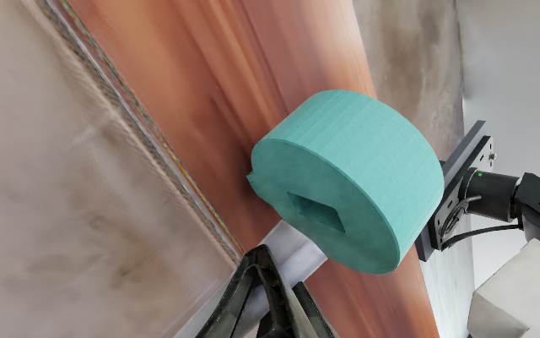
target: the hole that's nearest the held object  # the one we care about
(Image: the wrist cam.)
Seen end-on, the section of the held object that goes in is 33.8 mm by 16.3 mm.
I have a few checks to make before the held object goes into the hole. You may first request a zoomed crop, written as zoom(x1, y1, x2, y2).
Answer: zoom(210, 160, 360, 310)
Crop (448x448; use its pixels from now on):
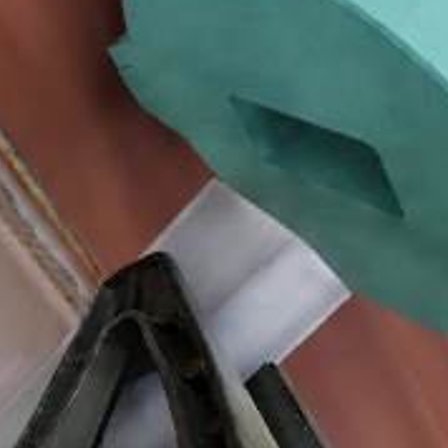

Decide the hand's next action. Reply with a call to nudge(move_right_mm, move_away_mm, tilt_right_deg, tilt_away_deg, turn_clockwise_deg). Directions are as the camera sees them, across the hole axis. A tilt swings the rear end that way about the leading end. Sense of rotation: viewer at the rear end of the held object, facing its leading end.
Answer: nudge(-4.7, -9.3, 1, -13, 9)

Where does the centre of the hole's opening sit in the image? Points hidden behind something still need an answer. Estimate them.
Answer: (311, 153)

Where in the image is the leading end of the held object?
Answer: (278, 231)

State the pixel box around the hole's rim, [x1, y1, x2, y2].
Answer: [225, 92, 407, 221]

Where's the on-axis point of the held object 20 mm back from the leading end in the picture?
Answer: (203, 315)

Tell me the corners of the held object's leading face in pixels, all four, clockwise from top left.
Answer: (210, 174), (304, 240), (356, 297), (257, 224)

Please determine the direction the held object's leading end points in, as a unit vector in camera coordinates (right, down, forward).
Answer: [0.69, -0.70, 0.18]

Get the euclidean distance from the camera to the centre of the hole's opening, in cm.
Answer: 16.9 cm

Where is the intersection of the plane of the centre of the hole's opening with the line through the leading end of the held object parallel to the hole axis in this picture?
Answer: (318, 185)

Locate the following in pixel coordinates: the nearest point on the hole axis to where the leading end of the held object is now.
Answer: (269, 200)
